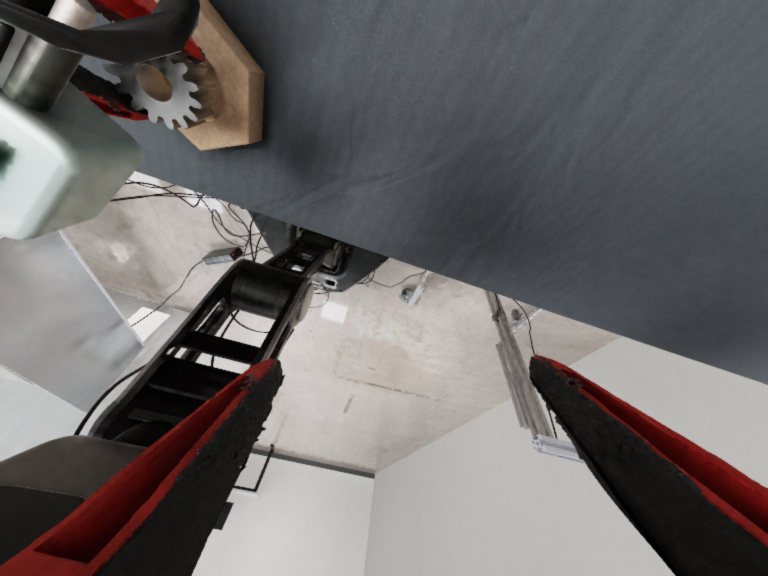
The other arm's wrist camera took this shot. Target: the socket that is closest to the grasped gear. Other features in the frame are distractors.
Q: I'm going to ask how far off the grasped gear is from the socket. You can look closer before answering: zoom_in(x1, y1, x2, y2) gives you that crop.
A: zoom_in(110, 0, 300, 190)
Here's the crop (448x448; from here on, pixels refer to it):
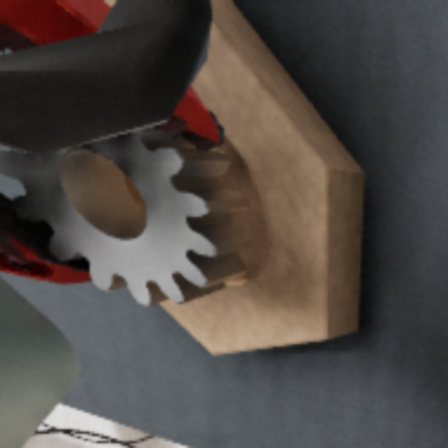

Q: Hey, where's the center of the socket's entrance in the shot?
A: (192, 194)

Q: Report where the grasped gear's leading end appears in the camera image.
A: (161, 192)

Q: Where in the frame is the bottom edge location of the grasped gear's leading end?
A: (203, 291)

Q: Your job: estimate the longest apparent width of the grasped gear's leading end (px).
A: 259 px

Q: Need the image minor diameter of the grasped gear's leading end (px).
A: 146 px

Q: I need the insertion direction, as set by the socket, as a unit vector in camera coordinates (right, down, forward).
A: [0.11, -0.65, 0.75]

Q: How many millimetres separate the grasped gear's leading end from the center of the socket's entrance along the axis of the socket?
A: 20.3 mm

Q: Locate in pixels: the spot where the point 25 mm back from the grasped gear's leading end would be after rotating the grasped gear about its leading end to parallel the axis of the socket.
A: (73, 187)

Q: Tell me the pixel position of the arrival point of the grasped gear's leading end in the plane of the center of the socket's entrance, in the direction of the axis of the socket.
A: (216, 196)

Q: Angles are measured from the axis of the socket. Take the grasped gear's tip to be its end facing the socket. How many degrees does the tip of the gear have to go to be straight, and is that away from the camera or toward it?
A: 15°, toward the camera

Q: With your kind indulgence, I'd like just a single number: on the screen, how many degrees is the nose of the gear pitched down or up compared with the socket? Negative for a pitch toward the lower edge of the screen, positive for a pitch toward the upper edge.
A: +2°

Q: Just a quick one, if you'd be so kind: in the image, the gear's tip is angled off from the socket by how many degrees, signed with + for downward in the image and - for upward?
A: -2°

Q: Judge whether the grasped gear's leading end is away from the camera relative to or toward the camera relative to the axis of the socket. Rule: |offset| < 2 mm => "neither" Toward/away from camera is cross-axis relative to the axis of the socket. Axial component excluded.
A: Toward

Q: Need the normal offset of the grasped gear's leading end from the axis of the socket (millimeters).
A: 7.6 mm
